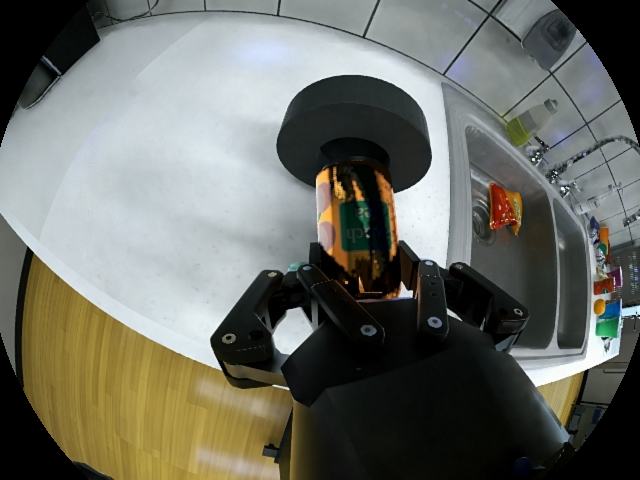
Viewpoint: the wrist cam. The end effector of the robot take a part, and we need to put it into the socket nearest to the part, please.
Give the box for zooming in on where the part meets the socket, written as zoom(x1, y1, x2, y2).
zoom(220, 120, 460, 360)
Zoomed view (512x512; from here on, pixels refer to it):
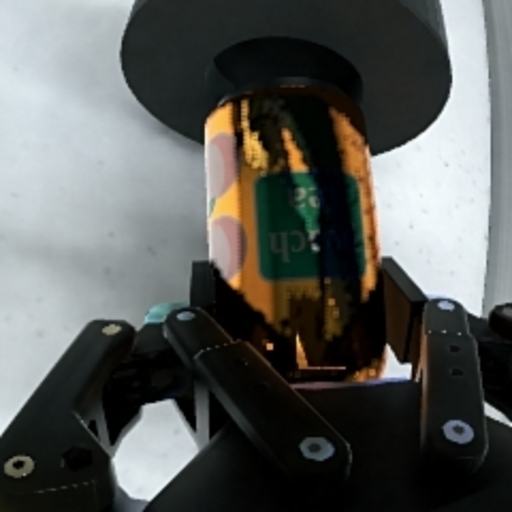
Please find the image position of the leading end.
[283, 107]
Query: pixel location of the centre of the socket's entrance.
[284, 89]
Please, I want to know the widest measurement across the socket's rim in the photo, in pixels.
159 px
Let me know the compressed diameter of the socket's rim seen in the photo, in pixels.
93 px
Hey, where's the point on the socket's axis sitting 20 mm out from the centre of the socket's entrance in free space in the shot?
[279, 135]
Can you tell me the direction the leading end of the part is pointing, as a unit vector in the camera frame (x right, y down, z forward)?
[-0.04, -0.99, 0.16]
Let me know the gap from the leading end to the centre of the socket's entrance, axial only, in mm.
6.4 mm
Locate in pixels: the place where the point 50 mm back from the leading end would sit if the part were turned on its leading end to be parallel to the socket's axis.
[270, 236]
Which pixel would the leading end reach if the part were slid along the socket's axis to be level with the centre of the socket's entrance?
[284, 93]
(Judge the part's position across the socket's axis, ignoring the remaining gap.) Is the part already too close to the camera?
No
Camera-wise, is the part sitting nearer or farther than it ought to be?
farther
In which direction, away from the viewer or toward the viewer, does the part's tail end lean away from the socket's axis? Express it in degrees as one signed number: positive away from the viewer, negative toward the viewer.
+8
